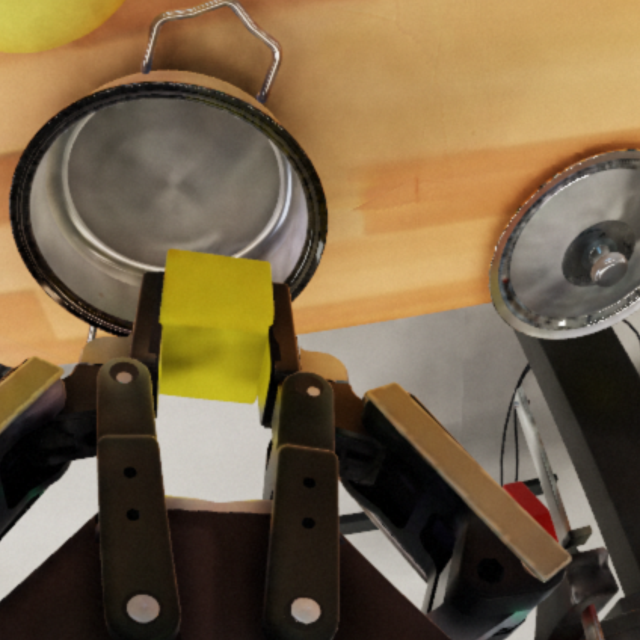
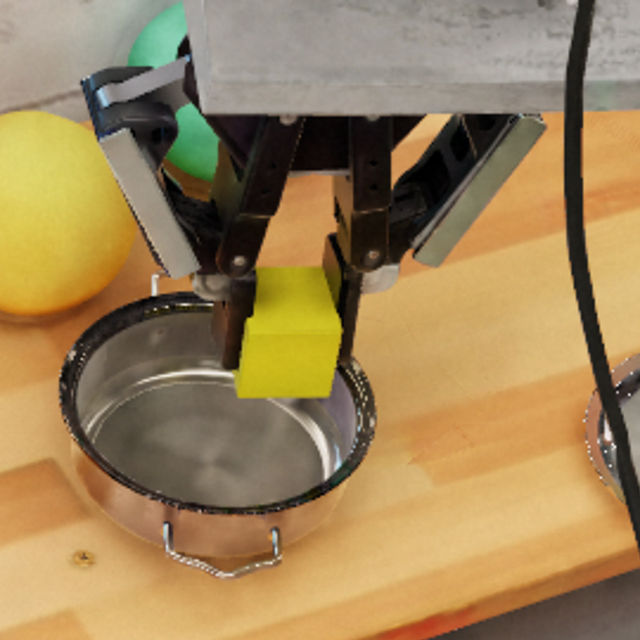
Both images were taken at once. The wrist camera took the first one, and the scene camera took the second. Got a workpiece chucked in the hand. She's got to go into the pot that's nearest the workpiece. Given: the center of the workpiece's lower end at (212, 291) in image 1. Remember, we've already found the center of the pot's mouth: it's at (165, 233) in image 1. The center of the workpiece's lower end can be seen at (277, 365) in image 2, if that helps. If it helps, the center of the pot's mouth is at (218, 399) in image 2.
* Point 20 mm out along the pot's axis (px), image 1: (160, 275)
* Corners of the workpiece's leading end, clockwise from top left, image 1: (168, 246), (271, 260), (252, 331), (158, 320)
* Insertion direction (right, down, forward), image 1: [-0.07, -0.58, 0.81]
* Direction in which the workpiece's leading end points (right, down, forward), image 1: [-0.07, -0.59, 0.80]
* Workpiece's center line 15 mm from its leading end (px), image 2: (283, 331)
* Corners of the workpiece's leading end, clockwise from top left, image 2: (224, 333), (315, 332), (330, 398), (237, 399)
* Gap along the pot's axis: 18.8 mm
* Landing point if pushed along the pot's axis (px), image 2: (269, 409)
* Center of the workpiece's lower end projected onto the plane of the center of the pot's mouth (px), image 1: (213, 252)
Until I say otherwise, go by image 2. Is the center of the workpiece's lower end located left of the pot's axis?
No
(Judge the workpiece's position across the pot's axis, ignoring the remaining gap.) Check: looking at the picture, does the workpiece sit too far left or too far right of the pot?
Too far right
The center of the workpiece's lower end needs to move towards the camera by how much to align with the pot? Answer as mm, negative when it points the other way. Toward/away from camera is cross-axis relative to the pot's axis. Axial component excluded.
-0.5
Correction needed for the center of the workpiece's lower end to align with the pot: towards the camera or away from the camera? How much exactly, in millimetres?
0.5 mm away
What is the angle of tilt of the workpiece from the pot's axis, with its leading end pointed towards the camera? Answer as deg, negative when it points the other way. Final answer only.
-1
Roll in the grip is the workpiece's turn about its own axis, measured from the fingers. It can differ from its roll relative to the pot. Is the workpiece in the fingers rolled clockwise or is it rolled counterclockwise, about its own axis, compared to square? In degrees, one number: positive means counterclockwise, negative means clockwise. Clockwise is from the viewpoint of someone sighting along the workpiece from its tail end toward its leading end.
-3
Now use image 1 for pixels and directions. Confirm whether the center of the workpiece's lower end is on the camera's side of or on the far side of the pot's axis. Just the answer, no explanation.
Far side
